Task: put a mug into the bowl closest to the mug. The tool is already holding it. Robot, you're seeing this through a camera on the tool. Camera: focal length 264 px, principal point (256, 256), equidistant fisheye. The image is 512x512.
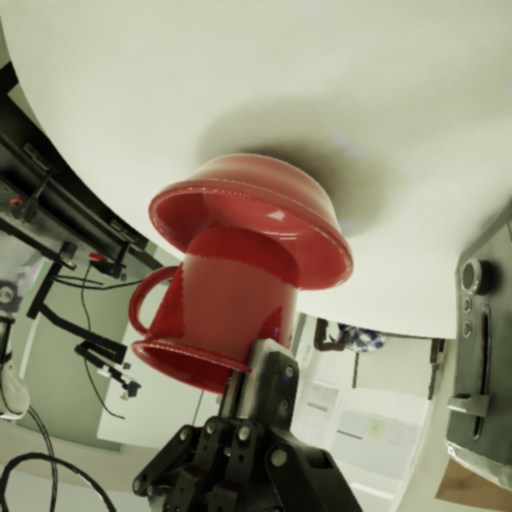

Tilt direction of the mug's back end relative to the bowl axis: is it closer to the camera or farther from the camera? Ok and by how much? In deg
closer, 19°

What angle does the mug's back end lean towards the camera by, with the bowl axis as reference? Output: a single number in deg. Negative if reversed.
+19

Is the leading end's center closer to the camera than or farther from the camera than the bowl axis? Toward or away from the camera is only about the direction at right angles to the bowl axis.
closer
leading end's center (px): (243, 266)
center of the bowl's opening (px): (246, 254)
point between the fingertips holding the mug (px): (269, 346)
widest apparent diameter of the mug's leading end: 112 px
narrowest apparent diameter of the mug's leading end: 67 px
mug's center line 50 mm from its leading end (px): (223, 330)
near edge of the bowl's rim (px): (261, 204)
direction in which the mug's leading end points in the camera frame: [0.21, -0.75, 0.63]
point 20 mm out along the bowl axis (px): (238, 277)
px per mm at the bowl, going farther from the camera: 0.4
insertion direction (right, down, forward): [0.28, -0.90, 0.34]
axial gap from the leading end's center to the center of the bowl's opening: 15.4 mm
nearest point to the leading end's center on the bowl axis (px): (240, 272)
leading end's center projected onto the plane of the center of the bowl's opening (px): (249, 247)
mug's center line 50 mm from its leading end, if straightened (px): (221, 335)
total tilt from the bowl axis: 19°
